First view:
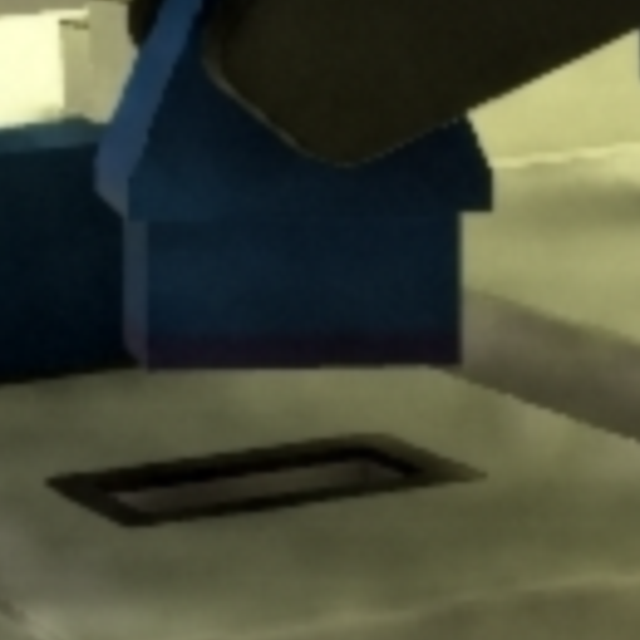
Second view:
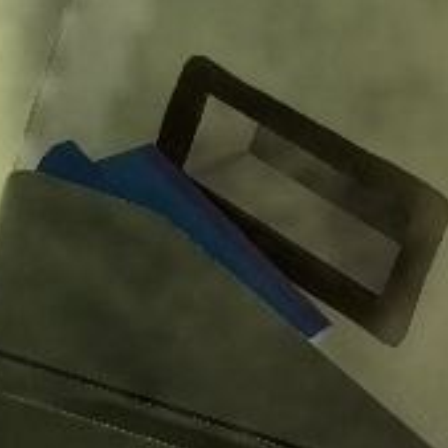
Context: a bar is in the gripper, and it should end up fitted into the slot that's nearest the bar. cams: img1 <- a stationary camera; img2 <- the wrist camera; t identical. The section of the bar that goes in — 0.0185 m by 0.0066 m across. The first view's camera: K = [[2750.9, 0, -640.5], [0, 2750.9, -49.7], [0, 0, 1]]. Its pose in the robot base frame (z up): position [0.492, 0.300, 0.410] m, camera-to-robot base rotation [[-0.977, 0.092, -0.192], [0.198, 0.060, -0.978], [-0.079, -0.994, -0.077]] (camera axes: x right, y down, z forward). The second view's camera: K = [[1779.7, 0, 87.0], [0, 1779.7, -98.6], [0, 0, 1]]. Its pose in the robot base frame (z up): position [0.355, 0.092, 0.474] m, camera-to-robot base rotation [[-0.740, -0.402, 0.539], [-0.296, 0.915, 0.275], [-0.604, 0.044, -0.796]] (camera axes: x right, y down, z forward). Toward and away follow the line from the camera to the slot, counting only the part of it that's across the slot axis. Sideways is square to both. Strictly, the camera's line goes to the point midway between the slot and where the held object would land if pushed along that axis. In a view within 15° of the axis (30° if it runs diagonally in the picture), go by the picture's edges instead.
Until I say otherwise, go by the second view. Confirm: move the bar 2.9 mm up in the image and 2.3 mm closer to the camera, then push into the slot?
No. Tilt the bar's back end 3 degrees up in the image, pivoting on its leading end. Turn it 15 degrees counterclockwise, as seen from its back end. Then make that move, and guide it straight in.
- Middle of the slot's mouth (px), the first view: (258,478)
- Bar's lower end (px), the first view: (289,355)
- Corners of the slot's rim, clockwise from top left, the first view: (89,483), (365,444), (432,472), (145,513)
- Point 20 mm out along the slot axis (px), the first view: (241,163)
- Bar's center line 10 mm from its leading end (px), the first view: (288,194)
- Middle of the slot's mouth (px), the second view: (289,193)
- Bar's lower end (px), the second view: (216,262)
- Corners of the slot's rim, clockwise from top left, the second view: (204,90), (414,214), (379,303), (174,174)
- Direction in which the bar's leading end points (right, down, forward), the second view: [0.58, -0.08, 0.81]
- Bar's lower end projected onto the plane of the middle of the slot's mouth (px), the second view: (278,239)
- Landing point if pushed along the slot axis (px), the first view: (296,491)
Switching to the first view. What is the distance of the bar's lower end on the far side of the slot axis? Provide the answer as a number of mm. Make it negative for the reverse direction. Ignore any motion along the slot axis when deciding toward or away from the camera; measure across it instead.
-3.0
